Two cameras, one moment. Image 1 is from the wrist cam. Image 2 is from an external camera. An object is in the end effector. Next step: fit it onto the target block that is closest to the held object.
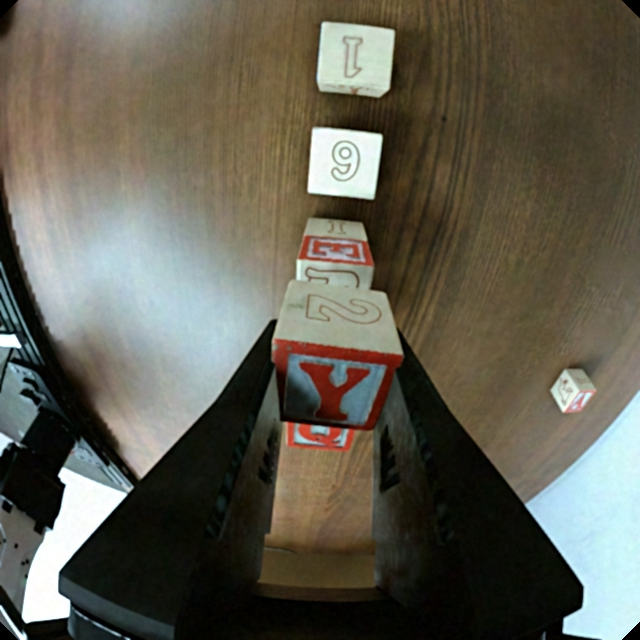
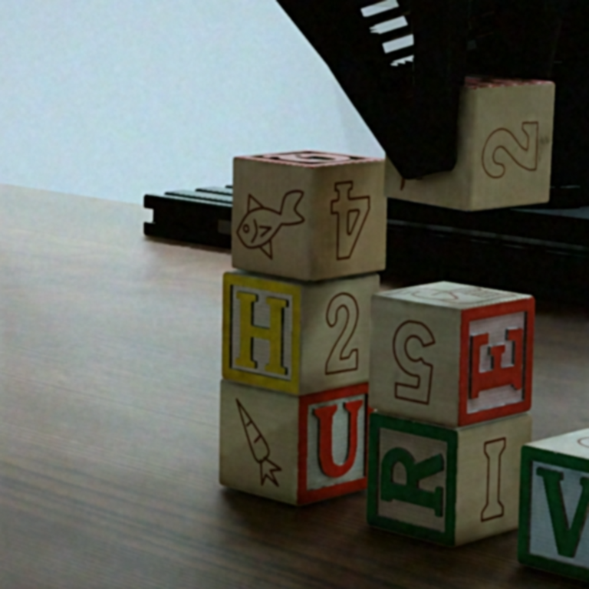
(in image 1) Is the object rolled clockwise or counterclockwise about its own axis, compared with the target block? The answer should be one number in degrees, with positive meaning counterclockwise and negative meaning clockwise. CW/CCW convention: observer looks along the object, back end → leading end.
-3
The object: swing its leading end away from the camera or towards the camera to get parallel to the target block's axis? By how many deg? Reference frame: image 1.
Towards, 1 degree
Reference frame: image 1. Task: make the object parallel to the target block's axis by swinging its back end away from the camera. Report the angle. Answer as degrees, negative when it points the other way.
1
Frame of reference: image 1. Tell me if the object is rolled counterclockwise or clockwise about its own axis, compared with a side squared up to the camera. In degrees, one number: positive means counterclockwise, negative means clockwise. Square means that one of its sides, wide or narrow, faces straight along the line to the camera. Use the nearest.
-8
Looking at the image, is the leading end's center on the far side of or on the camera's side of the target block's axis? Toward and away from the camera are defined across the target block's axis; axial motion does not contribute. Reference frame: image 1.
Camera's side
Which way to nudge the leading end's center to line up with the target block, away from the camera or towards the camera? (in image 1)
Away
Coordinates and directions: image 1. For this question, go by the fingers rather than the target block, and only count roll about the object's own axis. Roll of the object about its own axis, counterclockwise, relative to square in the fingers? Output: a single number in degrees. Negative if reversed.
-5
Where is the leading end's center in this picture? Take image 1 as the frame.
x=331, y=325
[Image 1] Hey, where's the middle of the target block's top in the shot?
x=332, y=296
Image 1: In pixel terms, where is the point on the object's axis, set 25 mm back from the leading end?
x=330, y=379
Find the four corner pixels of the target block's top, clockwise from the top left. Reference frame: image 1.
x=297, y=258, x=374, y=266, x=362, y=330, x=294, y=324
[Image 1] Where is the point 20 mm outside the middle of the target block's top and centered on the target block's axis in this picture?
x=331, y=325
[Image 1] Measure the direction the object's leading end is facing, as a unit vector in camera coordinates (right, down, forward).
[0.04, -0.55, 0.84]
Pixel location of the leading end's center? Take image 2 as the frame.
x=465, y=199
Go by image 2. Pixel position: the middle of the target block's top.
x=452, y=294
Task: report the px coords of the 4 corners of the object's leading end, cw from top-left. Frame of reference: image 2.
x=380, y=196, x=463, y=187, x=551, y=202, x=468, y=212
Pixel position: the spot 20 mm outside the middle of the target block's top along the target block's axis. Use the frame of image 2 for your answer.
x=455, y=215
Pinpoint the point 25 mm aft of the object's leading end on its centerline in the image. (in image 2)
x=470, y=99
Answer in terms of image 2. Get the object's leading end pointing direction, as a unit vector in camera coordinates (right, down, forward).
[-0.03, 0.98, 0.18]
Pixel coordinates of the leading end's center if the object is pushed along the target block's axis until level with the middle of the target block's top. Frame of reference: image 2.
x=463, y=295
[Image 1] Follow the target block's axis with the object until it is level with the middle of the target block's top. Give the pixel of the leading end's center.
x=332, y=289
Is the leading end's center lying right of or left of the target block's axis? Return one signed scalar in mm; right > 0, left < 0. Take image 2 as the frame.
2.6
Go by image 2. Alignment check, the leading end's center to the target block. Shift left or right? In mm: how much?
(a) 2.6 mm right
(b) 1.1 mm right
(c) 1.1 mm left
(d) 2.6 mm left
d
